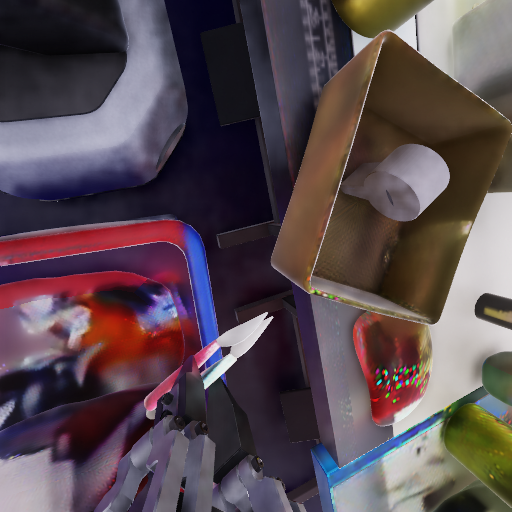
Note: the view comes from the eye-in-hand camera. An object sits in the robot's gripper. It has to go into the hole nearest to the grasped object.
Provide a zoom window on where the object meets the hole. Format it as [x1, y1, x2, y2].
[200, 150, 450, 400]
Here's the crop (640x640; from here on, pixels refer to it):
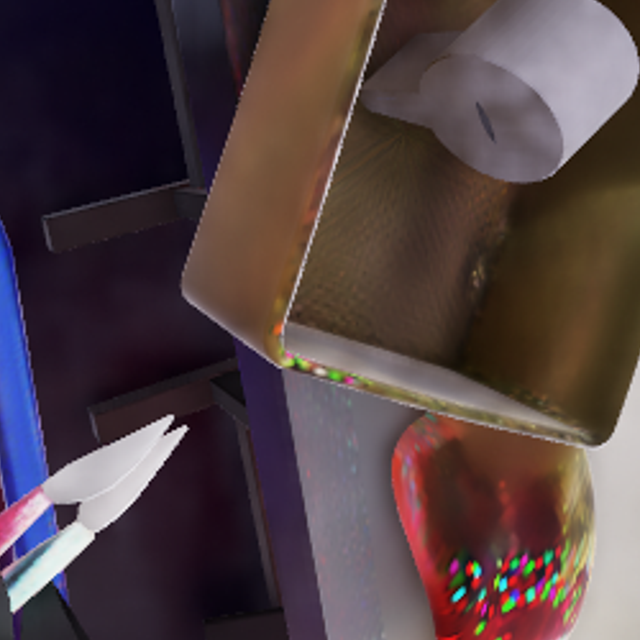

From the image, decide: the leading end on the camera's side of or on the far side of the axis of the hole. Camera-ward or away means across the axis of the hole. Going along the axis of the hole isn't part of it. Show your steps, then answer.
Leading end at (180,421), hole at (485,122)
Gap along the axis ≈ 106.5 mm
Pushed straight in, it lands at (476,129)
Its miss has a component of 11.5 px away from the camera
Scale that way ≈ 2.47 px/mm
Offset = 11.5 / 2.47 = 4.7 mm
Final answer: far side

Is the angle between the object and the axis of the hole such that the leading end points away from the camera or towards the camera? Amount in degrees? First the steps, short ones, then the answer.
If it were straight, the object would be seen about 89° from end-on
It's seen about 103° from end-on
Its tail end leans 103 - 89 = 14° away from the camera, so its leading end points towards the camera
Final answer: 14° towards
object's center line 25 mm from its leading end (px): (102,486)
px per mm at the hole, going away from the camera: 2.5
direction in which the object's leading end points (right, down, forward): [0.74, -0.66, -0.13]
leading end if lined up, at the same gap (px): (181,422)
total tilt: 15°
